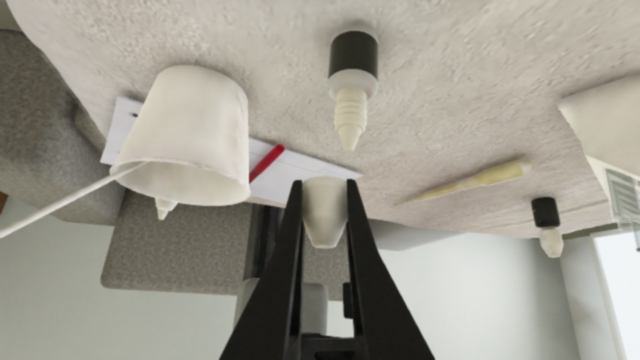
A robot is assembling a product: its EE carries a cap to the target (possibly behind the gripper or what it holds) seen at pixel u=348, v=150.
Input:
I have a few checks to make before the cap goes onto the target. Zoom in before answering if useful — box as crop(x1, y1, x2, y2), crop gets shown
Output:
crop(290, 120, 450, 280)
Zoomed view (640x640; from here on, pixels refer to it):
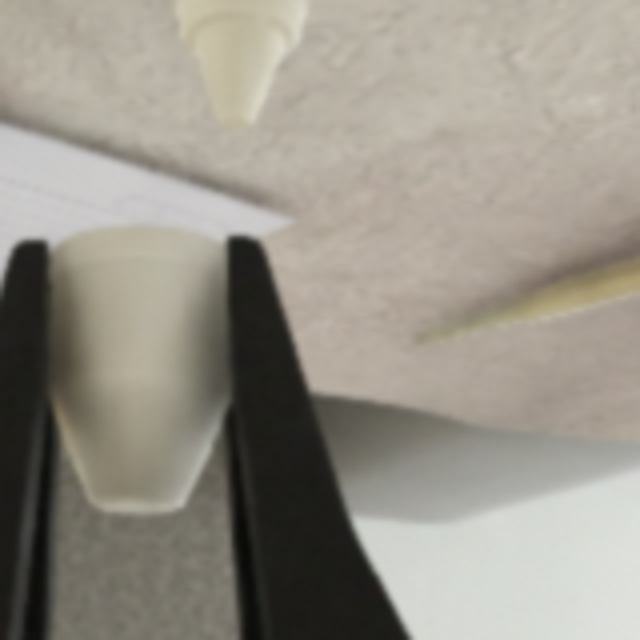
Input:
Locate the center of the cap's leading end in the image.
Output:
(142, 258)
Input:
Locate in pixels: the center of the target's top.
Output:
(235, 123)
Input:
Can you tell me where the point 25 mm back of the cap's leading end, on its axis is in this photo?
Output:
(137, 500)
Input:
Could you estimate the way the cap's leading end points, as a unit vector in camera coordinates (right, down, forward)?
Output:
[0.03, -0.94, 0.35]
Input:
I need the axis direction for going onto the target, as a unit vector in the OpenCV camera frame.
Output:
[0.05, -0.93, 0.36]
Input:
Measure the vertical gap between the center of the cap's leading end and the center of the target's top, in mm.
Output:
11.9 mm
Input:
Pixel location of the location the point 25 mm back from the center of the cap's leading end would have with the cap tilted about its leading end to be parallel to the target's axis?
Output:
(132, 499)
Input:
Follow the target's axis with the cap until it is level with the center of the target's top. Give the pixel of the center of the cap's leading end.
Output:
(147, 154)
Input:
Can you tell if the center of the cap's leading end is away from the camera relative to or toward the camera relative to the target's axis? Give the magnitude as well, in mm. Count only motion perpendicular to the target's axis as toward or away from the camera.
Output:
Away, 8.0 mm
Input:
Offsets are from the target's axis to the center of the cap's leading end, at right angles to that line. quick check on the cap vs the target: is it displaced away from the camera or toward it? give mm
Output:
away from the camera, 8.0 mm
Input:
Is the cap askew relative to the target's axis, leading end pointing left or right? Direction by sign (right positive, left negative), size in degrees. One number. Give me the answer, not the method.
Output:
-1
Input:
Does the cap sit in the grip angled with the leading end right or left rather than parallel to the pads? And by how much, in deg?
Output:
Right, 2°
